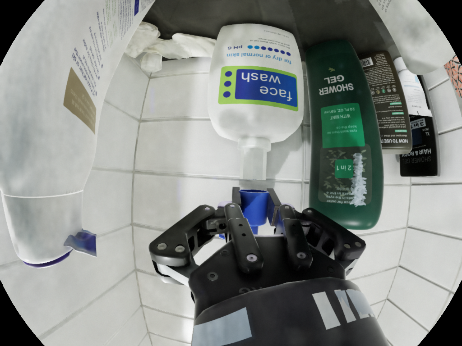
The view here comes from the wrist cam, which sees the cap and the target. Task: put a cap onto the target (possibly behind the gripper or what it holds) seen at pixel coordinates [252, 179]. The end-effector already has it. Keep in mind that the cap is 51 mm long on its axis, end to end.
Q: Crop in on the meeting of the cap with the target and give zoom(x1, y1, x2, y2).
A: zoom(190, 150, 290, 250)
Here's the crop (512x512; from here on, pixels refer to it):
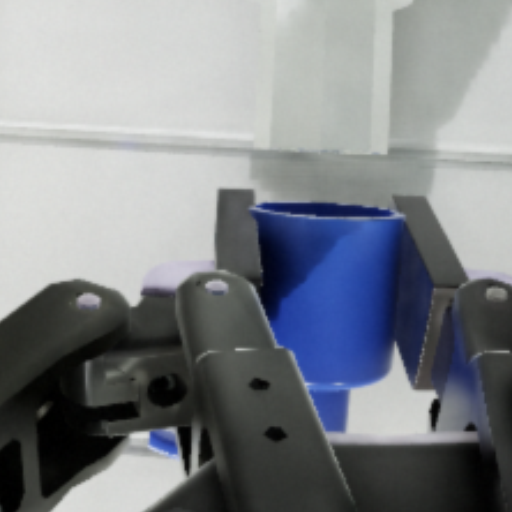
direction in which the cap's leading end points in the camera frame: [0.05, -1.00, 0.00]
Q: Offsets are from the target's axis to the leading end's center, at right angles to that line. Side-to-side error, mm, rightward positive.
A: 2 mm
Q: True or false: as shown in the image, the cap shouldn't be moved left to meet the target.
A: False
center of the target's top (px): [320, 151]
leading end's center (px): [326, 209]
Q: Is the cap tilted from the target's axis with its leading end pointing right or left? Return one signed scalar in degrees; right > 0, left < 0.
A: 0
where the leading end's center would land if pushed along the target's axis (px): [329, 151]
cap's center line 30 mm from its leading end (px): [315, 364]
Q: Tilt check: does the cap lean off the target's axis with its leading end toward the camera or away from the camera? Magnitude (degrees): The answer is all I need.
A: toward, 3 degrees
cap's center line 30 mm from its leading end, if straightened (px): [315, 366]
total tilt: 3 degrees
